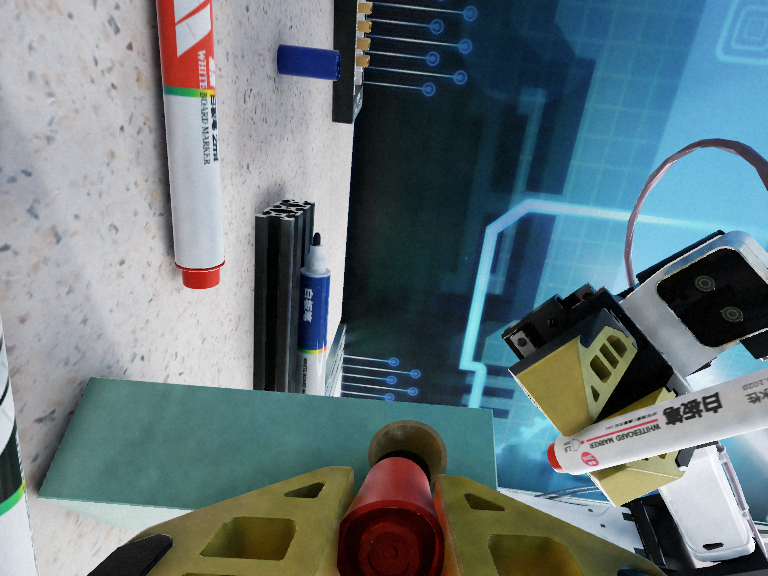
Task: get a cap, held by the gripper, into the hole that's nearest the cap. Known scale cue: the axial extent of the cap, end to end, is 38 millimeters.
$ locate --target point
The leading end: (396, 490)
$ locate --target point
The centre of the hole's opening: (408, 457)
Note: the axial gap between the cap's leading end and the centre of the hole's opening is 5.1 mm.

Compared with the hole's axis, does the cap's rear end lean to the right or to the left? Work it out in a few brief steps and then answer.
Leading end at (396, 490)
30 mm back along its center line: (391, 538)
If it were straight, that would be at (407, 454)
The difference has a component of 15.7 px to the left
At about 5.68 px/mm, that's 15.7 / 5.68 = 2.8 mm
Its rear end leans asin(2.8 / 30) = 5° that way, so its leading end points to the right
=> left
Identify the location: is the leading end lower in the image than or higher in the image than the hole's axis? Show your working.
Leading end at (396, 490), hole at (408, 457)
Gap along the axis ≈ 5.1 mm
Pushed straight in, it lands at (395, 495)
Its miss has a component of 37.9 px toward the bottom of the picture
Scale that way ≈ 4.25 px/mm
Offset = 37.9 / 4.25 = 8.9 mm
=> lower
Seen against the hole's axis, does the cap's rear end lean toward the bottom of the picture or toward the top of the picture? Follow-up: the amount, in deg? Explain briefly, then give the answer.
Leading end at (396, 490)
30 mm back along its center line: (391, 538)
If it were straight, that would be at (407, 454)
The difference has a component of 80.2 px toward the bottom of the picture
At about 6.09 px/mm, that's 80.2 / 6.09 = 13.2 mm
Its rear end leans asin(13.2 / 30) = 26° that way, so its leading end points toward the top of the picture
=> down, 26 deg
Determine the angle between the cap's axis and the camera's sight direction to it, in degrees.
15 deg
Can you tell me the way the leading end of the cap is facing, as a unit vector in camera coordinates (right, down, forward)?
[0.05, 0.15, 0.99]
